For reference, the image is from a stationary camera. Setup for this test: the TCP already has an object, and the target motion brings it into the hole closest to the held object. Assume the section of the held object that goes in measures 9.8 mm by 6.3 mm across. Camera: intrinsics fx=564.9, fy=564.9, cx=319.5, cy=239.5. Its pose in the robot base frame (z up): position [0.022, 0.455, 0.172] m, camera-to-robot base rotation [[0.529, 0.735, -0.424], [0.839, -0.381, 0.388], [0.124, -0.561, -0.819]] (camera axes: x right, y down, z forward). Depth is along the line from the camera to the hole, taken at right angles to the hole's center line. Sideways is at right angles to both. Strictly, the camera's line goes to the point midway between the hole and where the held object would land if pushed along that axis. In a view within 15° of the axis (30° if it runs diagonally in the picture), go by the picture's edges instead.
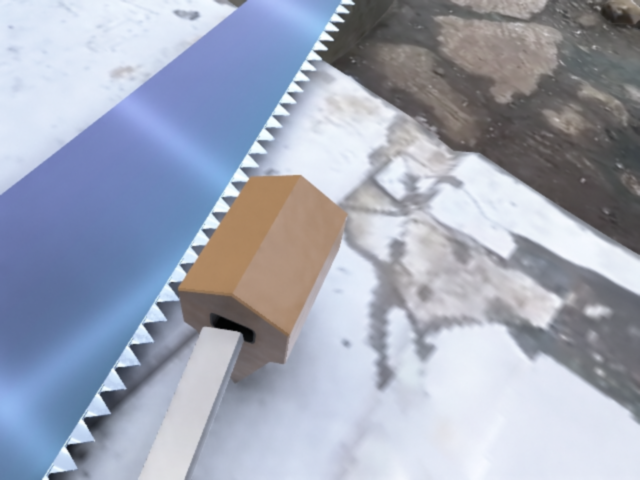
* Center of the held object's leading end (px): (224, 332)
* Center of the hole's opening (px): (232, 328)
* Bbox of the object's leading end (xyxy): [202, 322, 244, 343]
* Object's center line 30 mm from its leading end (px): (173, 459)
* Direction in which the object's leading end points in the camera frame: [0.26, -0.80, 0.54]
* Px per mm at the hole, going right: 4.0
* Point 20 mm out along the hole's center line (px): (193, 399)
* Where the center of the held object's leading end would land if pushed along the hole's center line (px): (232, 317)
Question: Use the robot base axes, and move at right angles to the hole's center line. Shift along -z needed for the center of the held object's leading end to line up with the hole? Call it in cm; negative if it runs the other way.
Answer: 0.6
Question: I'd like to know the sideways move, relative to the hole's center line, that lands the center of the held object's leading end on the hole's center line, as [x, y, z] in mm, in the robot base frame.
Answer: [0.0, 0.0, -6.4]
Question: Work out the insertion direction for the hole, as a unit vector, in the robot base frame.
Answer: [-0.59, 0.81, 0.00]
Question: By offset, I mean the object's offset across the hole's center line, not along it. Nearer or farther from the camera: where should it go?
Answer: farther
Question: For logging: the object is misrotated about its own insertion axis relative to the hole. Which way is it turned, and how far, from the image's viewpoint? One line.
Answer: counterclockwise 6 degrees
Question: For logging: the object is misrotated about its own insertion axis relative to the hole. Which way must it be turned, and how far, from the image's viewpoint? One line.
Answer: clockwise 6 degrees
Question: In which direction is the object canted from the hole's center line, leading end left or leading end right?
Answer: Left
